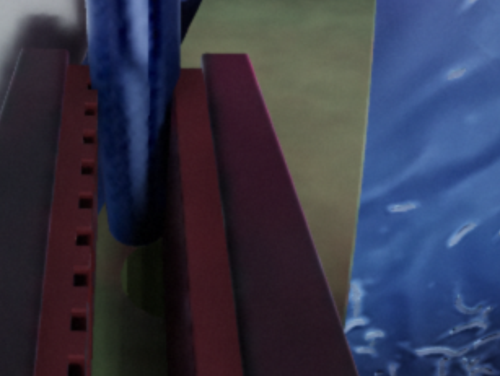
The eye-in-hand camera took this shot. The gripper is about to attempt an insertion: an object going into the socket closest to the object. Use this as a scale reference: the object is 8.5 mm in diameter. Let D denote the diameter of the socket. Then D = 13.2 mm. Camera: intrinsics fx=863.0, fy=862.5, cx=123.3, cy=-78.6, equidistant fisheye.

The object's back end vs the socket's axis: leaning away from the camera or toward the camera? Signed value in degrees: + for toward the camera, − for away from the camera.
-3
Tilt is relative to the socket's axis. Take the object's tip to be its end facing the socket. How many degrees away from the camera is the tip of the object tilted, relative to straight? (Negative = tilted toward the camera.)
-3°
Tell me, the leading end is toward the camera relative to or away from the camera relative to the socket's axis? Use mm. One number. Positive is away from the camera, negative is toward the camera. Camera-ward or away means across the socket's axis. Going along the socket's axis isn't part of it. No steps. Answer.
+1.9
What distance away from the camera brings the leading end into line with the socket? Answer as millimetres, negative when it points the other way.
-1.9
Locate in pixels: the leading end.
[138, 233]
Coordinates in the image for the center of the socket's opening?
[182, 275]
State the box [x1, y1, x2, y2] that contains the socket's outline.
[121, 235, 243, 320]
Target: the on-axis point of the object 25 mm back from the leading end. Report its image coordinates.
[133, 24]
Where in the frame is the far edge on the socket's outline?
[181, 234]
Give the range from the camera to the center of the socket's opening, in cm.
9.5 cm
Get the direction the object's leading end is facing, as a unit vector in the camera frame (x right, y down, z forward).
[0.03, 0.94, 0.33]
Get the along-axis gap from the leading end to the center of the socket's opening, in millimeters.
4.5 mm
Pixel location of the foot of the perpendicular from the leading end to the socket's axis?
[183, 246]
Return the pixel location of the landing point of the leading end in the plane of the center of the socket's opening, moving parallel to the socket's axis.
[138, 263]
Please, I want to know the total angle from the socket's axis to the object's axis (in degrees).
3 degrees
